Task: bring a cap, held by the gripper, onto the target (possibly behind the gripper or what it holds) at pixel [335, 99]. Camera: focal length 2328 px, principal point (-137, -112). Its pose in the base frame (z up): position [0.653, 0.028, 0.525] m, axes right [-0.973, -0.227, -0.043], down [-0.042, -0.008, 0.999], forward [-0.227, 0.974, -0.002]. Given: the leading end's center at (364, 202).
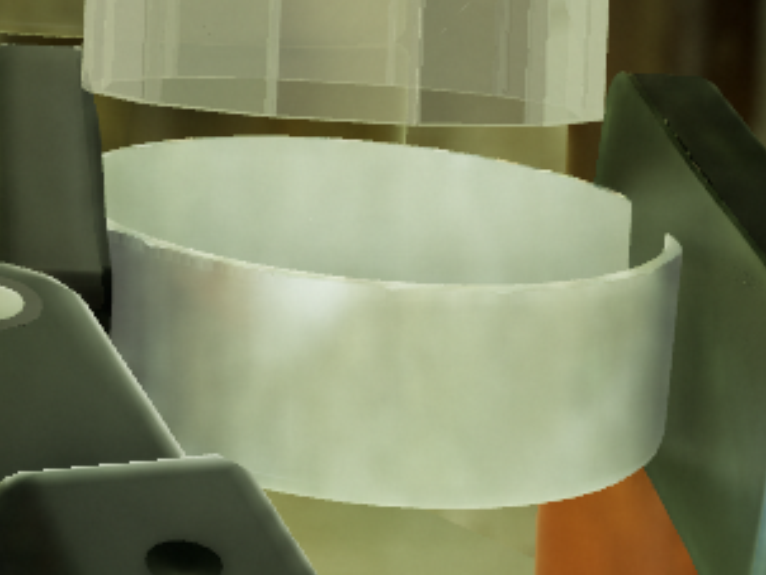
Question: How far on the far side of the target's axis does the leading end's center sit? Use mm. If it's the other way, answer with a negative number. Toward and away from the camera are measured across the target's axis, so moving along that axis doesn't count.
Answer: -1.6

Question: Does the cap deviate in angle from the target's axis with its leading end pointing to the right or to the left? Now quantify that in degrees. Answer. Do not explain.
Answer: right, 1 degree

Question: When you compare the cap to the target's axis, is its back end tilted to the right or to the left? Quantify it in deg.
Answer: left, 1 degree

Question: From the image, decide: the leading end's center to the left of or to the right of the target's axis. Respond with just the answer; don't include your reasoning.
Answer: right

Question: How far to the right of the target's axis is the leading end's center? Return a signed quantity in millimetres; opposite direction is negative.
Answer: 2.2

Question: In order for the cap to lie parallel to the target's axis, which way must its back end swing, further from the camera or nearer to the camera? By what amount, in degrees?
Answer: nearer, 7 degrees

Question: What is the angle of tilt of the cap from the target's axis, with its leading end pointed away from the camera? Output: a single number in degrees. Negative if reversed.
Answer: -7

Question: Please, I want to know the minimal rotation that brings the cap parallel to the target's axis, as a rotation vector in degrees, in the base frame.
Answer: [7, 1, 0]

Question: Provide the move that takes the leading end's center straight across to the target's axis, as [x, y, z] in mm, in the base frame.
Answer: [1.3, 2.4, 0.0]

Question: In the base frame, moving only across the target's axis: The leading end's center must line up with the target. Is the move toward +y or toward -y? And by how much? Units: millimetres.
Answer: +y, 2.4 mm

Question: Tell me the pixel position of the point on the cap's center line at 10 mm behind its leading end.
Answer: (354, 347)

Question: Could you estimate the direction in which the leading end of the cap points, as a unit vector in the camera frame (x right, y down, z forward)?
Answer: [0.04, -0.99, -0.11]

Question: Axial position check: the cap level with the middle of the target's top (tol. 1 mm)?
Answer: no

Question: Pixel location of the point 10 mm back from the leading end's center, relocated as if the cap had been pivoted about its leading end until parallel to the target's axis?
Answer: (358, 351)

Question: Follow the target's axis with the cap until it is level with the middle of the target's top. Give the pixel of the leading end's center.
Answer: (368, 103)
